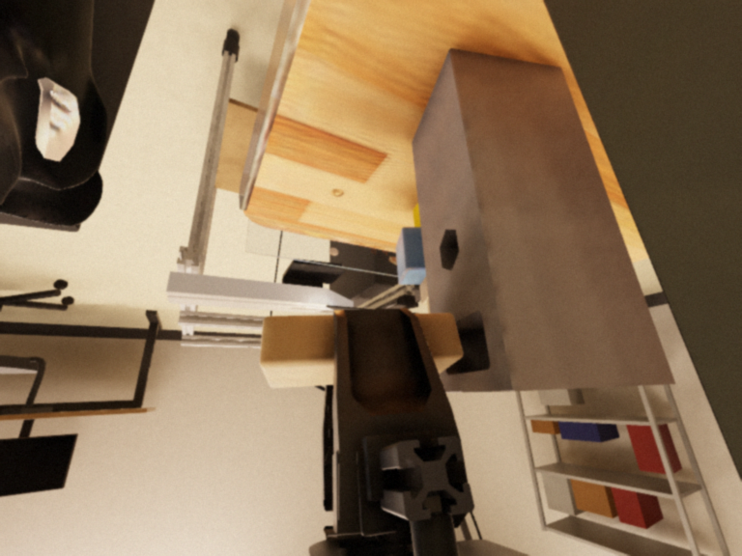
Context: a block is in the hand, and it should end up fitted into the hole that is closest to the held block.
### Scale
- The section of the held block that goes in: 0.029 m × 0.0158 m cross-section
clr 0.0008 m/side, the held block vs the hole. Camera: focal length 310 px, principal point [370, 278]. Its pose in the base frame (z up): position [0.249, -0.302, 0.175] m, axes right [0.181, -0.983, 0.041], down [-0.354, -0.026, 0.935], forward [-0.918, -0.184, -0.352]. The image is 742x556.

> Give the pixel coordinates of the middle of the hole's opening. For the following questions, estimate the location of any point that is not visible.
[462, 345]

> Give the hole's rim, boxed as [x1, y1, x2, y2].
[441, 309, 490, 375]

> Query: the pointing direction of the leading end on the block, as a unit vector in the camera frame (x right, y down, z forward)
[0.98, 0.01, 0.19]

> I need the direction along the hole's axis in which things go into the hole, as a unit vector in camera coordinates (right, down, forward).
[0.98, 0.03, 0.18]

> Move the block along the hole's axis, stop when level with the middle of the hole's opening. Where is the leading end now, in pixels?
[451, 347]

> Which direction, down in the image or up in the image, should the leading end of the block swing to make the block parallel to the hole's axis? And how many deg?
1° down

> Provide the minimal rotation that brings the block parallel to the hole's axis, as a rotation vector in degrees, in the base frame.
[-1, 0, 0]

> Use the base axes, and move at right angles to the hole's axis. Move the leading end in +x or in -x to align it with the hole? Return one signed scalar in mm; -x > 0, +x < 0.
-8.6

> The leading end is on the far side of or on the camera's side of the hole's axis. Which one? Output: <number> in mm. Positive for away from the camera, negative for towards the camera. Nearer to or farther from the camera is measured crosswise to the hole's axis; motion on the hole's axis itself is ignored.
8.6

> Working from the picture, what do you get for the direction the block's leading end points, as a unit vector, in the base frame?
[0.00, -1.00, -0.02]

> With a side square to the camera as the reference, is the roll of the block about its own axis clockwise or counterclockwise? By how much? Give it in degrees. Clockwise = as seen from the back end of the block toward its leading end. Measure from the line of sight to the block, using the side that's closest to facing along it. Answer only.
18° counterclockwise

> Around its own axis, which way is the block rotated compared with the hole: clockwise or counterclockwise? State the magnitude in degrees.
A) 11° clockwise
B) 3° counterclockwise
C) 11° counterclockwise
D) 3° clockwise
C

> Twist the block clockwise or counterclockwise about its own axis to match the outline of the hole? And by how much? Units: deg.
11° clockwise

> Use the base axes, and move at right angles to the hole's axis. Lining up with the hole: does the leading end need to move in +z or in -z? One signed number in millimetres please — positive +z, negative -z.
0.6
